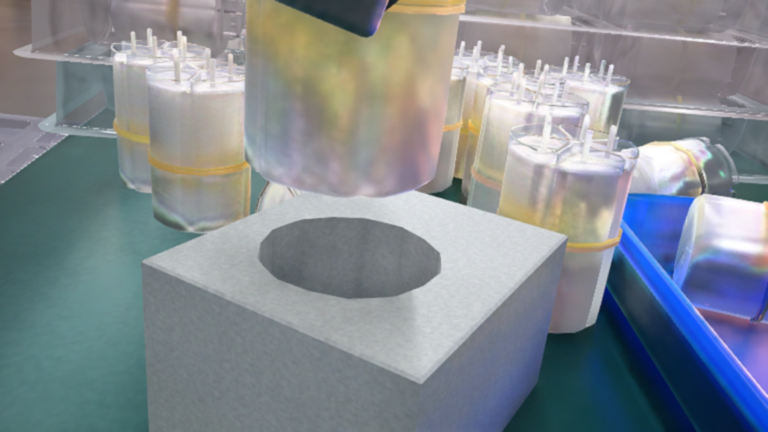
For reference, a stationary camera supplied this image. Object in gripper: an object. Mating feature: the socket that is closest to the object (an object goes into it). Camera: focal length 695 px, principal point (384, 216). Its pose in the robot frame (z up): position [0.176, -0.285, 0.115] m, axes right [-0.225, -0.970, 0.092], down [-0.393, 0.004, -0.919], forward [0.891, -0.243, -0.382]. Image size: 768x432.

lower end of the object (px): (341, 166)
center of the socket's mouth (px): (350, 252)
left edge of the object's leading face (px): (245, 157)
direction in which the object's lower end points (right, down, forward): [-0.10, 0.92, 0.38]
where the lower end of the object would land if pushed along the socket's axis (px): (333, 270)
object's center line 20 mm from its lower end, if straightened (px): (348, 66)
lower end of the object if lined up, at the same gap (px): (358, 154)
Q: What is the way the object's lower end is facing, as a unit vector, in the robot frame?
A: [0.00, 0.01, -1.00]
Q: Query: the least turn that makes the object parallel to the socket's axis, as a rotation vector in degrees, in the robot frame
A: [-1, 0, 0]
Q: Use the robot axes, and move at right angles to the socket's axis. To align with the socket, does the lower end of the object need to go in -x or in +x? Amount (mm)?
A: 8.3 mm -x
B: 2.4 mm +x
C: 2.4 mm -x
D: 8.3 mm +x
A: D
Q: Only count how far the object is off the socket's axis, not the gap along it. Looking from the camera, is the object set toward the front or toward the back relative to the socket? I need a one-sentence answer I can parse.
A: It is set toward the front.
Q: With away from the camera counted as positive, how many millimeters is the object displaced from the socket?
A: -9.2 mm
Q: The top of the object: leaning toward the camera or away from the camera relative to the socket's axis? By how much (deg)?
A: 0 degrees
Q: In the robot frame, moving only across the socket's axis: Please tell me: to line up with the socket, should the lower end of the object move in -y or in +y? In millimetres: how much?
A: -y, 5.2 mm
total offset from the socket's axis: 9.8 mm
